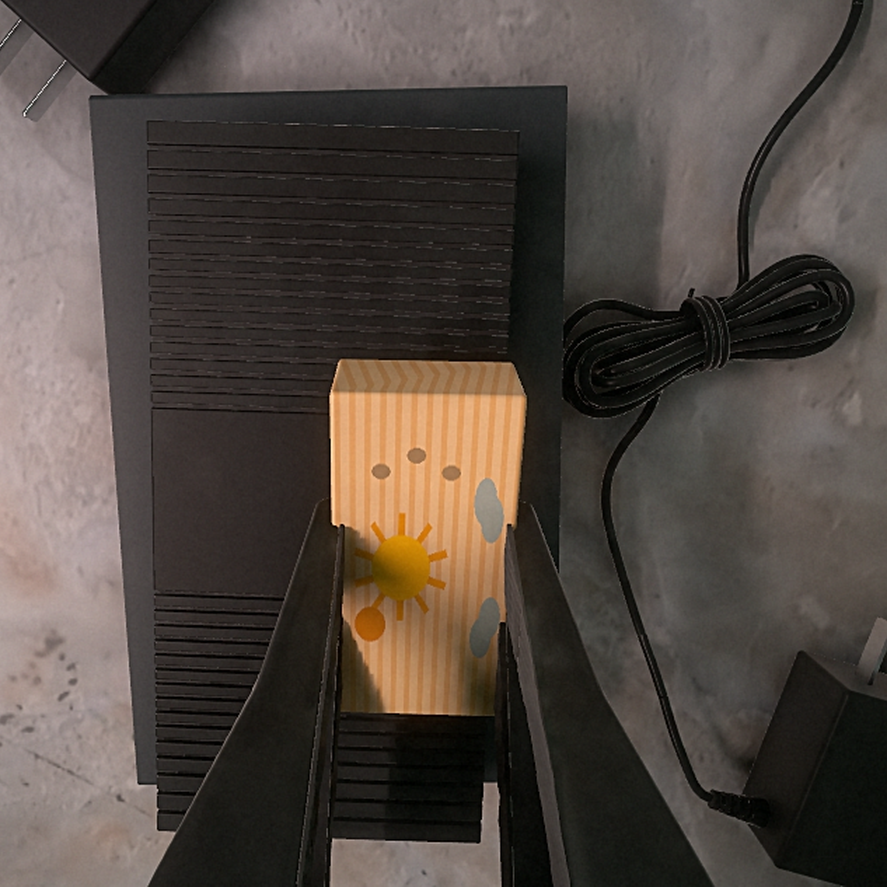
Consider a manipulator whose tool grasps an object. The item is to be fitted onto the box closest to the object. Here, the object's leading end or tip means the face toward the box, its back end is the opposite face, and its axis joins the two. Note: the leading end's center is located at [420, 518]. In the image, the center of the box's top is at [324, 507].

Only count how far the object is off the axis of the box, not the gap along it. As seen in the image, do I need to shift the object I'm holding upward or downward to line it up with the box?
downward
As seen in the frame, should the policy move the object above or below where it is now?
Below
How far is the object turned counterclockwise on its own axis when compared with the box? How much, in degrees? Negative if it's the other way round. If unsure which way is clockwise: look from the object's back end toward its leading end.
+1
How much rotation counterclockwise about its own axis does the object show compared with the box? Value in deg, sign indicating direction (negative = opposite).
+1
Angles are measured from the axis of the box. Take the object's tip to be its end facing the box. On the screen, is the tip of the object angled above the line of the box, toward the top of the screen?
Yes
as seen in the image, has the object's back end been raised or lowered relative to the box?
it's been lowered.
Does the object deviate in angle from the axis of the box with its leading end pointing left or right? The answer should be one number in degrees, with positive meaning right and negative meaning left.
0
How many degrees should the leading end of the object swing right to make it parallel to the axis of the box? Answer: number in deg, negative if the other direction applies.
0
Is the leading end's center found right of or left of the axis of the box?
Right
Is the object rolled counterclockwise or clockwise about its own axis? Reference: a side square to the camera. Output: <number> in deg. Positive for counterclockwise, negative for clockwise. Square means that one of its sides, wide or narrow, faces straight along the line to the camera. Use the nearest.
-3
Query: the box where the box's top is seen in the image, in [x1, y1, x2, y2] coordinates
[143, 117, 522, 846]
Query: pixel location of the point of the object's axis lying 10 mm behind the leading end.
[421, 547]
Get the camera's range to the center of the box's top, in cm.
15.7 cm
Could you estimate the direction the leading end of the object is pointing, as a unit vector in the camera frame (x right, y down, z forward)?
[0.03, -0.39, 0.92]
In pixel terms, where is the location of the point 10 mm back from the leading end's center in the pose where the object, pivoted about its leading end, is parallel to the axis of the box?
[422, 534]
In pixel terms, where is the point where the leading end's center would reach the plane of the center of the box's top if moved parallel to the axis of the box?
[419, 501]
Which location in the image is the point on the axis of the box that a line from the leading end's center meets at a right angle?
[318, 525]
